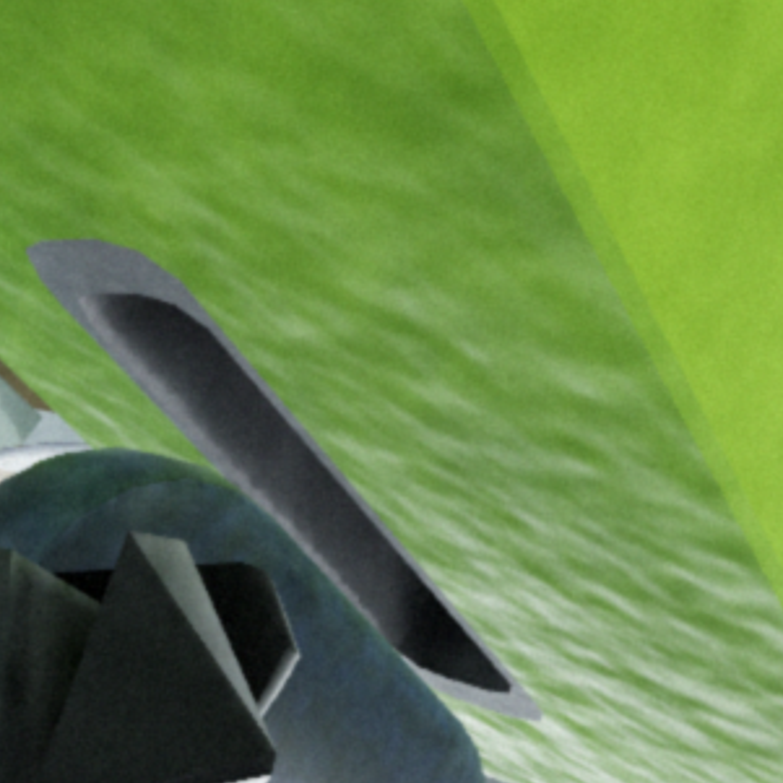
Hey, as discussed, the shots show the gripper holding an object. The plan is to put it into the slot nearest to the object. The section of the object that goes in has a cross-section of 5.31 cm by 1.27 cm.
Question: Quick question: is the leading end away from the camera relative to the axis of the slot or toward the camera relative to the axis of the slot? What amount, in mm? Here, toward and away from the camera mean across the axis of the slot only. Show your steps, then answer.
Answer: Leading end at [334, 605], slot at [319, 521]
Gap along the axis ≈ 9.3 mm
Pushed straight in, it lands at [396, 505]
Its miss has a component of 54.0 px toward the camera
Scale that way ≈ 4.27 px/mm
Offset = 54.0 / 4.27 = 12.6 mm
=> Toward, 12.6 mm
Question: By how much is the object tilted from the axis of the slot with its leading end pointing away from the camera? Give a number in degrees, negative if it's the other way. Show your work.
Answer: If it were straight, the object would be seen about 74° from end-on
It's seen about 74° from end-on
Its rear end leans 74 - 74 = 0°
=> 0
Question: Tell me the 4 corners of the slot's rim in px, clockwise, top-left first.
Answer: [58, 292], [179, 294], [526, 702], [409, 666]
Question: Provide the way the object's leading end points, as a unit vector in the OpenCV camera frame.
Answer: [0.52, -0.81, 0.29]
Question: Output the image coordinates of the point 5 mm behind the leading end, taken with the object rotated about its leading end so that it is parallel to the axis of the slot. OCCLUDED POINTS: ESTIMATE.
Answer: [300, 661]
